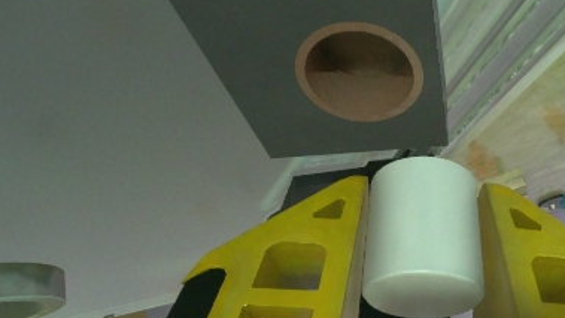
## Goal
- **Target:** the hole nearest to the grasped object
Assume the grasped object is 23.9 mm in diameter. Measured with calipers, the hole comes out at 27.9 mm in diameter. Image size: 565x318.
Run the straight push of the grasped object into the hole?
Not yet. Move the grasped object 17.3 mm left and 5.8 mm toward the camera. Then push it straight in.
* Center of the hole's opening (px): (359, 77)
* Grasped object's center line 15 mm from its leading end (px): (423, 248)
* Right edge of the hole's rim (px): (414, 82)
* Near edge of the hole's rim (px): (359, 30)
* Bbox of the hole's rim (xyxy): [304, 30, 414, 115]
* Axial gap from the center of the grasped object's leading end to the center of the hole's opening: 29.2 mm
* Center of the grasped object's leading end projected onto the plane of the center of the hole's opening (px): (424, 99)
